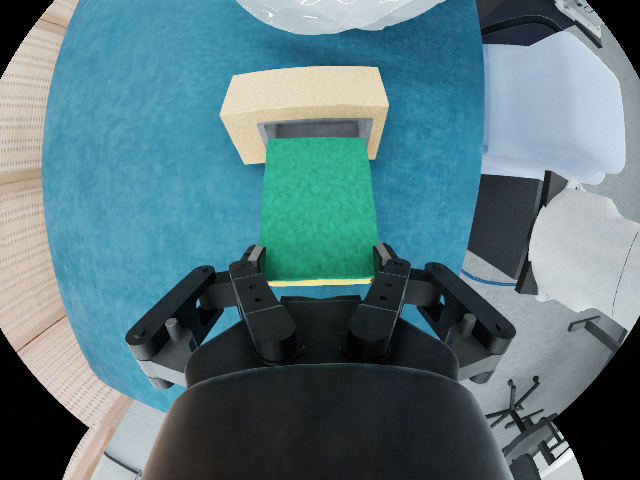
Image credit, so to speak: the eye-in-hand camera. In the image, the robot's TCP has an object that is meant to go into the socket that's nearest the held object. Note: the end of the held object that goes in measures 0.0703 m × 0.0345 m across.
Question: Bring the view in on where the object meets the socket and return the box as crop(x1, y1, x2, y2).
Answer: crop(140, 50, 410, 320)
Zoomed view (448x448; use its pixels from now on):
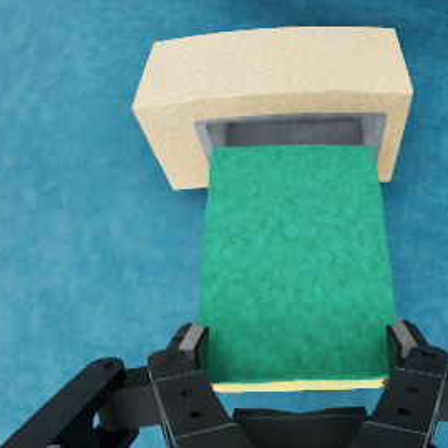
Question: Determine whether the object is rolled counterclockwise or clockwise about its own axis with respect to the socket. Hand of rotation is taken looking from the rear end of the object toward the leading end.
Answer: clockwise
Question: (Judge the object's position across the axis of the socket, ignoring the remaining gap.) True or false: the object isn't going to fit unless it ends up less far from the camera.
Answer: True
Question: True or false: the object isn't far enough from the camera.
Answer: False
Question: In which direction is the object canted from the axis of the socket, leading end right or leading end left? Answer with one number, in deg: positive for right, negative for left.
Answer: -1
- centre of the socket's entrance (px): [291, 145]
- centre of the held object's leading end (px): [292, 166]
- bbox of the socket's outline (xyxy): [204, 116, 376, 173]
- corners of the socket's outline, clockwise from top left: [204, 123], [376, 116], [367, 168], [220, 173]
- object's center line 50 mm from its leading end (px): [294, 263]
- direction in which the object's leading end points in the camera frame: [-0.02, -0.95, 0.31]
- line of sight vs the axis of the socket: 49°
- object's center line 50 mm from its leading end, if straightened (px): [293, 264]
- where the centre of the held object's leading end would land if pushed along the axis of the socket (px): [292, 155]
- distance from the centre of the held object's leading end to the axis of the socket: 7.4 mm
